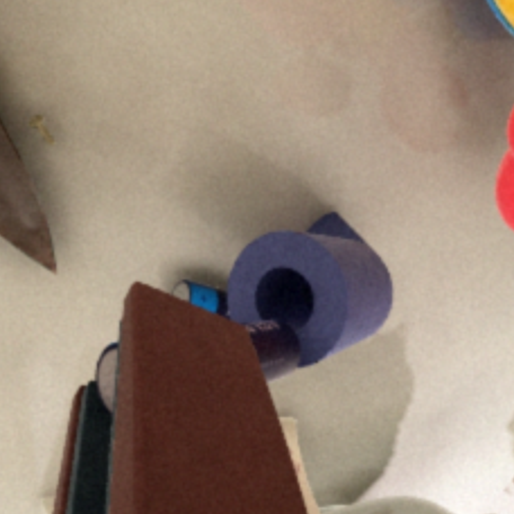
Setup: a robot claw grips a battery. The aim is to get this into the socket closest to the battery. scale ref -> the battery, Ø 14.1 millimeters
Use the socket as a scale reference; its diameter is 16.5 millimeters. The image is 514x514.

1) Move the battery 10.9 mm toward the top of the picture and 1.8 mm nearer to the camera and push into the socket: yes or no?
No. Swing the battery's rear end 3° toward the bottom of the picture, pivoting on its leading end. Then make that move, and push it straight in.
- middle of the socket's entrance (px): (283,300)
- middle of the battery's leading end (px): (275,349)
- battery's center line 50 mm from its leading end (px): (115,386)
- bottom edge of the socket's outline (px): (292,332)
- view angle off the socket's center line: 27°
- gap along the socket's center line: 7.3 mm
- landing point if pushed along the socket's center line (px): (289,344)
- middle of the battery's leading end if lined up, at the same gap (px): (269,302)
